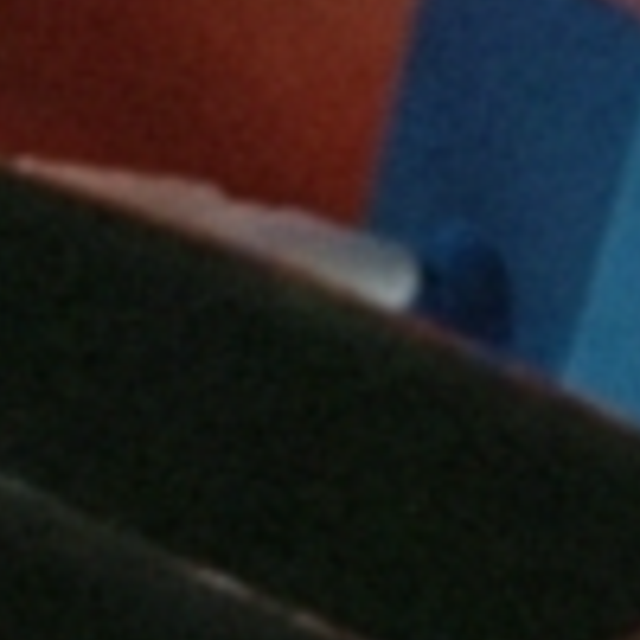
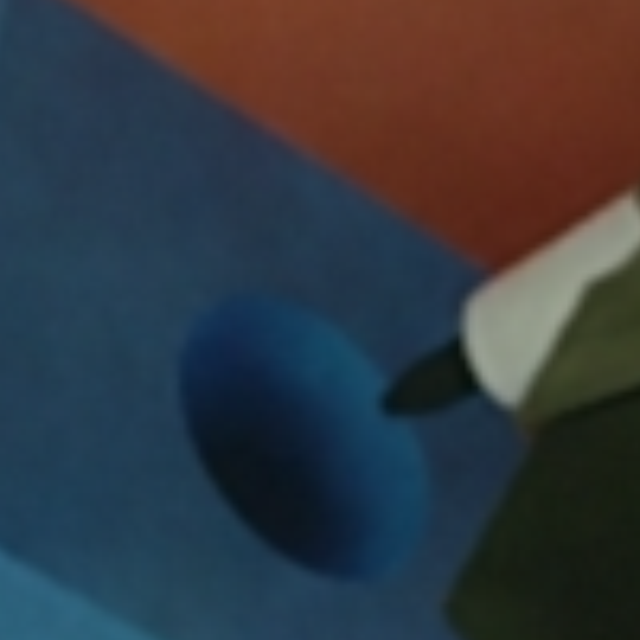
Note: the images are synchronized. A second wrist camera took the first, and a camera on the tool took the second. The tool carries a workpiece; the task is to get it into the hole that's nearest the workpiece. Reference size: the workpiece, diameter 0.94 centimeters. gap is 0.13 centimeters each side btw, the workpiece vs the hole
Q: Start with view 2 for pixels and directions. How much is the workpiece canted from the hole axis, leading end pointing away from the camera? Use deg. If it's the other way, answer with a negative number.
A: -2
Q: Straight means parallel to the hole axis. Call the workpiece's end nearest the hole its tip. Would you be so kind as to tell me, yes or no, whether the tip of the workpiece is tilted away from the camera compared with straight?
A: No
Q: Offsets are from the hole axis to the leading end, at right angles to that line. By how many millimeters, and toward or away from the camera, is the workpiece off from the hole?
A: 1.5 mm away from the camera.
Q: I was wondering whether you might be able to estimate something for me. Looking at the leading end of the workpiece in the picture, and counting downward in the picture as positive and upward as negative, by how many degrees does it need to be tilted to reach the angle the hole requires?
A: +13°
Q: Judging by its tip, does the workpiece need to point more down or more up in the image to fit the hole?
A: down
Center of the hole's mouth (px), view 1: (463, 301)
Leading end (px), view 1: (440, 279)
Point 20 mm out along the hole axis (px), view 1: (241, 326)
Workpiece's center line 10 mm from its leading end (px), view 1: (346, 270)
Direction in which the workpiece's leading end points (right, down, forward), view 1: [0.71, 0.04, 0.70]
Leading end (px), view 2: (386, 406)
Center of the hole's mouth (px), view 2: (306, 435)
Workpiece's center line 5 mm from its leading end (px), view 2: (500, 348)
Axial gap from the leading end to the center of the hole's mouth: 2.2 mm
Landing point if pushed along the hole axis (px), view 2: (343, 442)
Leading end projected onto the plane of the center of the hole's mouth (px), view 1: (463, 277)
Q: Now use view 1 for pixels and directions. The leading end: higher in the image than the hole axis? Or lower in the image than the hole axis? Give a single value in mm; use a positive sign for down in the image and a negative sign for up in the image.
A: -1.9
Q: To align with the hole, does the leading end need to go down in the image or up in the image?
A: Down
